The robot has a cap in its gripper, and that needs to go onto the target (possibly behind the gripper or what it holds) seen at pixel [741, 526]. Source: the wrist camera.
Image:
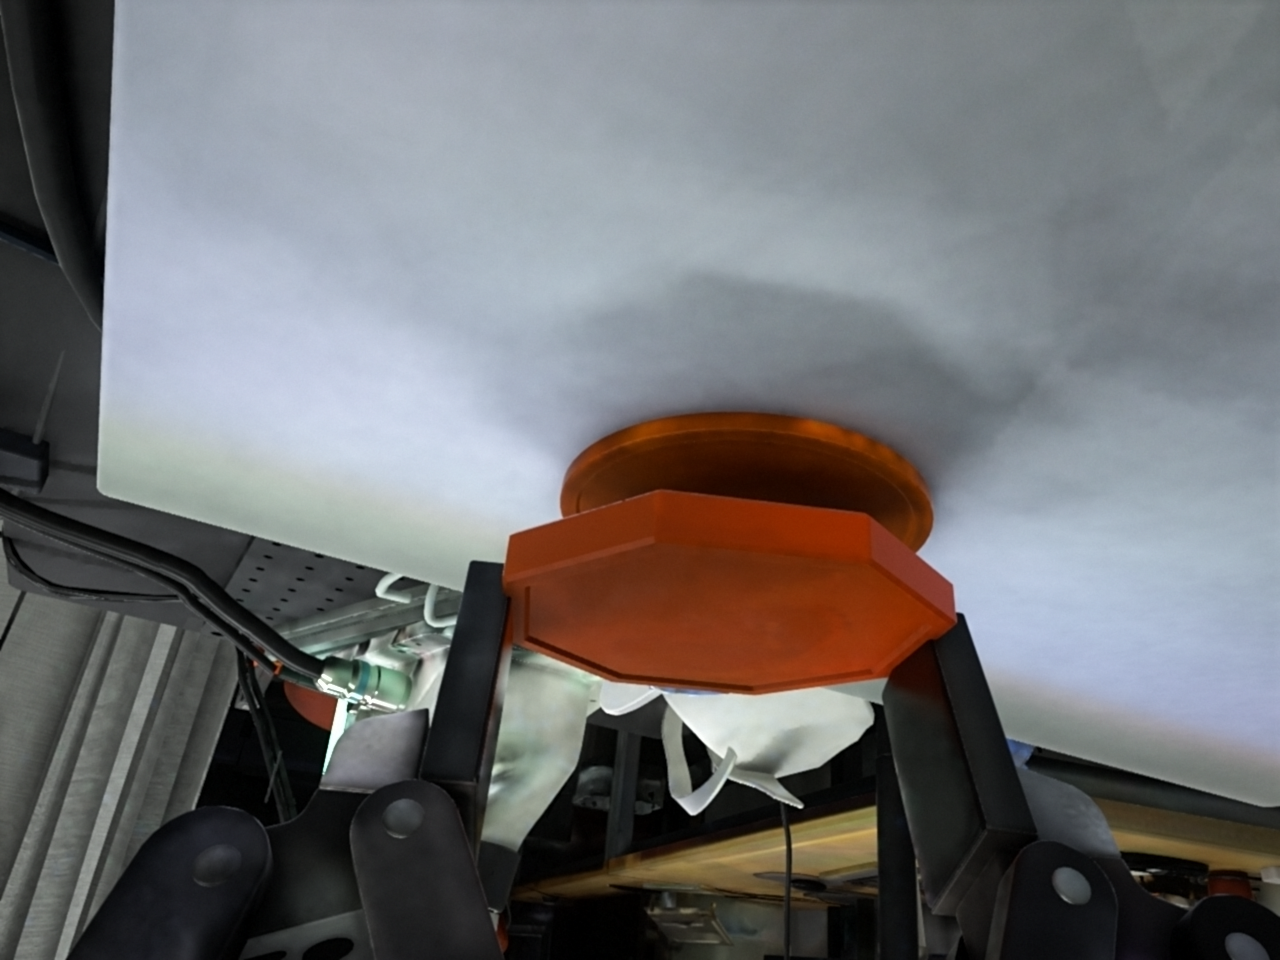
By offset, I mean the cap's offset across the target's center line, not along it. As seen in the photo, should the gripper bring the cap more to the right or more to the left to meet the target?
It should bring it more to the right.

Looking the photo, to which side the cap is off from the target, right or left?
Left

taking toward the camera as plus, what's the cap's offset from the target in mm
+17 mm

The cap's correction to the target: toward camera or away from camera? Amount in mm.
Away from camera, 17 mm.

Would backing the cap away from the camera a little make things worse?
No
